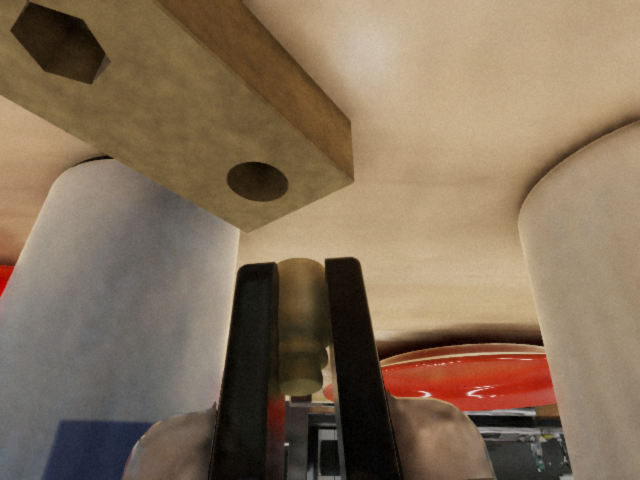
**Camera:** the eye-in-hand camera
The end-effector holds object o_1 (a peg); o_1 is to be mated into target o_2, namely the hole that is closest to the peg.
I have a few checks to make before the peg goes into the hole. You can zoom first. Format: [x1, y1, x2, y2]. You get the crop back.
[160, 150, 490, 480]
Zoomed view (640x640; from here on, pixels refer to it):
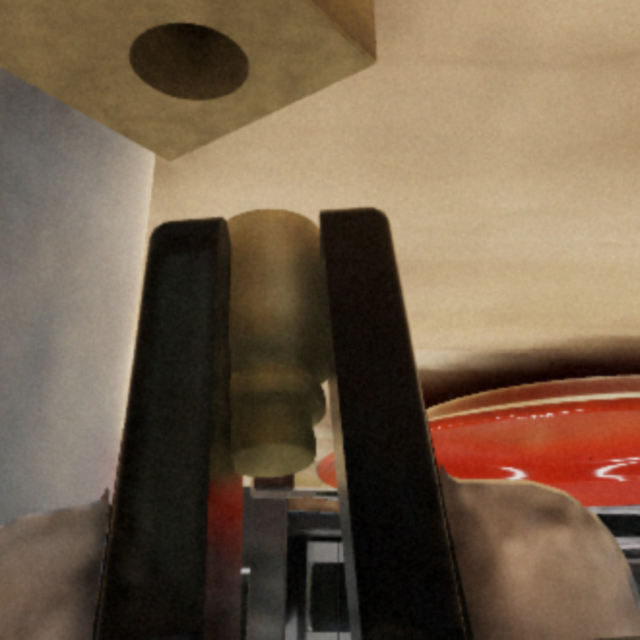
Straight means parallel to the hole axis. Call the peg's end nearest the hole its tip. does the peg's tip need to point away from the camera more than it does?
no
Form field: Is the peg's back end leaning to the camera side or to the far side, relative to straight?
The back end leans 11° to the camera side.
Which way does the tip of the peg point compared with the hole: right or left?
Left
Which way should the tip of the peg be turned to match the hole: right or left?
Right
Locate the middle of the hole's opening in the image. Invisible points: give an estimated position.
[189, 64]
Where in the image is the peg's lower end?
[267, 242]
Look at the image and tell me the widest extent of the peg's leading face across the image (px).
119 px
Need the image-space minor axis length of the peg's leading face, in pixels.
71 px
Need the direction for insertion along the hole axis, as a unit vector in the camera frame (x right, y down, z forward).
[0.00, -0.86, 0.52]
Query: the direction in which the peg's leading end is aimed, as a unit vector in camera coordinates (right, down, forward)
[-0.06, -0.75, 0.66]
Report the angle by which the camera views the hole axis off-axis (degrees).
51 degrees
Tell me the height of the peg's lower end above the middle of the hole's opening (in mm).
25 mm
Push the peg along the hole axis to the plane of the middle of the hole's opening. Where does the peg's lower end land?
[272, 67]
